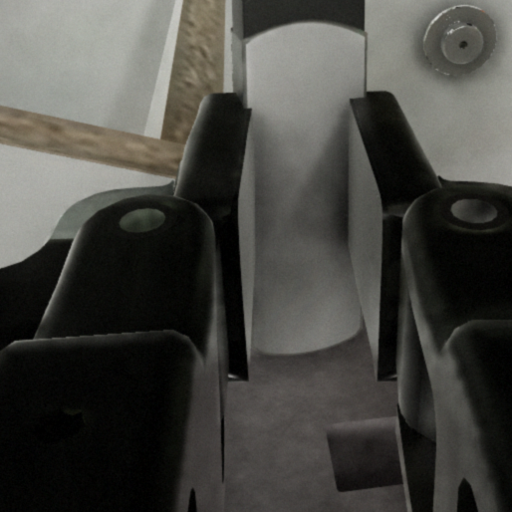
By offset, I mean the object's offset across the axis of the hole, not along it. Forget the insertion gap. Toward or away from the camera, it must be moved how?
Toward the camera
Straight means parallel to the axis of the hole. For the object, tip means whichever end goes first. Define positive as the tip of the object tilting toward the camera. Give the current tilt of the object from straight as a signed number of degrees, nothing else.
10
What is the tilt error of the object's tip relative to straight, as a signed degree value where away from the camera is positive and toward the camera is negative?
-10°
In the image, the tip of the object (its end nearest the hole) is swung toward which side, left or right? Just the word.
right
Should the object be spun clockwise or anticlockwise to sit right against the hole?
clockwise
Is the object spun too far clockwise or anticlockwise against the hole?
anticlockwise
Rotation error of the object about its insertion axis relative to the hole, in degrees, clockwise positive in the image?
-7
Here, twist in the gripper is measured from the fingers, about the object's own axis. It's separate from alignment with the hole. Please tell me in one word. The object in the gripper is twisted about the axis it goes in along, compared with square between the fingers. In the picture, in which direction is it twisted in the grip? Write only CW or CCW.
CCW
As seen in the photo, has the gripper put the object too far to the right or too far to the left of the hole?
It has put it too far to the left.
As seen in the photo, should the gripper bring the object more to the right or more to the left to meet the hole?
It should bring it more to the right.
